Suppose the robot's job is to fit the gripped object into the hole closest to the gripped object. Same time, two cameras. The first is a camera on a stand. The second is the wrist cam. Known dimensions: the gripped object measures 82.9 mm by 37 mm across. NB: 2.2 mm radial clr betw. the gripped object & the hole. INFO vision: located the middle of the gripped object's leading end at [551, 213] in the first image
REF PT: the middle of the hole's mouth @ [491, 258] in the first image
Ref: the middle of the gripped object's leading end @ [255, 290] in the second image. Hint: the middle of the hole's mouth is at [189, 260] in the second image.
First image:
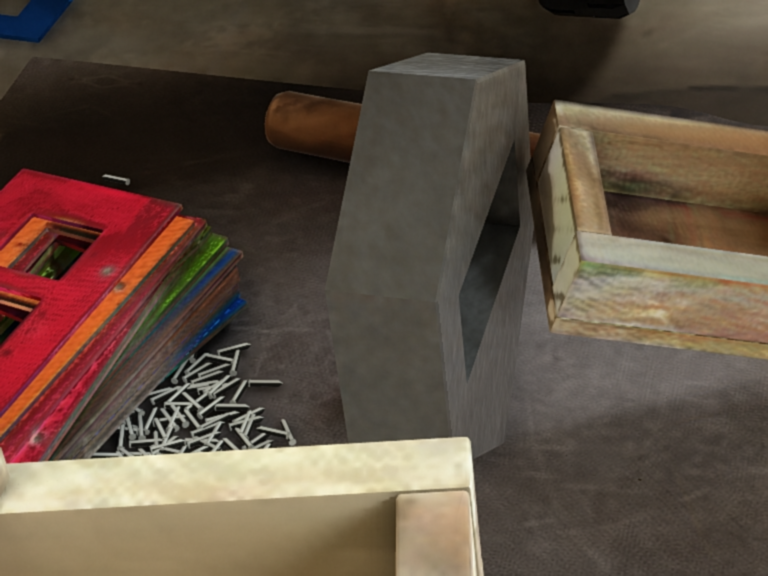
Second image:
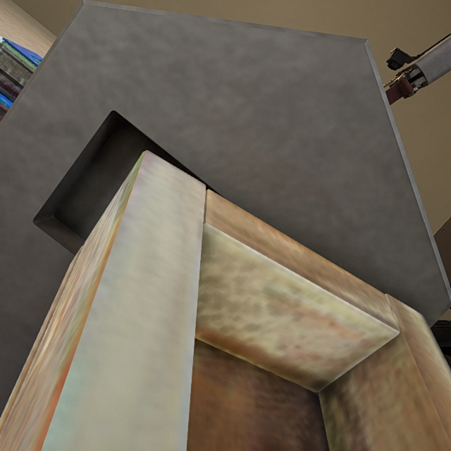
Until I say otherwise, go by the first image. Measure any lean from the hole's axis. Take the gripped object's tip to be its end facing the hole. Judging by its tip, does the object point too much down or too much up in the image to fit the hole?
up
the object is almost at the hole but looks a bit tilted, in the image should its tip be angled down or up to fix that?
its tip should be angled down.
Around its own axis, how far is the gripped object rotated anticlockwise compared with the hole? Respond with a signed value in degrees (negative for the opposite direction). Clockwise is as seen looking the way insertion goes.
3
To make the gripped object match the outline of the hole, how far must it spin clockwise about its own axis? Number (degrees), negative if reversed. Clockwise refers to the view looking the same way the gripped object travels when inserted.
3
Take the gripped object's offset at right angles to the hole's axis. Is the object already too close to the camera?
No
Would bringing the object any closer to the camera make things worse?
No
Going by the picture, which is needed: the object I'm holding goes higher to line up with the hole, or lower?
lower
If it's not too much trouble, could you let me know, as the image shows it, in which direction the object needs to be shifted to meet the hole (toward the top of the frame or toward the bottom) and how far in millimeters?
Toward the bottom of the frame, 18.2 mm
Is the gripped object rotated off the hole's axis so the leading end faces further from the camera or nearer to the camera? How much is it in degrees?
nearer, 26°
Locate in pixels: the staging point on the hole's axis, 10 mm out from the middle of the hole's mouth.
[518, 261]
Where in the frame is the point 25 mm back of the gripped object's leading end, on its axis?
[617, 222]
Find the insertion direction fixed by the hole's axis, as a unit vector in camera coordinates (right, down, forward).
[-0.96, -0.10, 0.26]
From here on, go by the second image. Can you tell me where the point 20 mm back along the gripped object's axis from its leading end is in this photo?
[261, 356]
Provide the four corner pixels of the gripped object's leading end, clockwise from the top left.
[145, 146], [424, 314], [327, 384], [69, 263]
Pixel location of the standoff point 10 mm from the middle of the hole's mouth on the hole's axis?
[184, 268]
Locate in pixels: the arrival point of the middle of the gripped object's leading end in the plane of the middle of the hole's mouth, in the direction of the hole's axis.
[254, 271]
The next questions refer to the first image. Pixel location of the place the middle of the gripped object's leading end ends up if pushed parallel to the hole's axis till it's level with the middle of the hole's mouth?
[500, 208]
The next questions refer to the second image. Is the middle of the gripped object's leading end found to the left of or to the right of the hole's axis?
right
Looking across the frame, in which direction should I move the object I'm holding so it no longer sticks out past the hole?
To the left.
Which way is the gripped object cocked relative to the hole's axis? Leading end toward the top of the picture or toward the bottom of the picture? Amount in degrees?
up, 26°
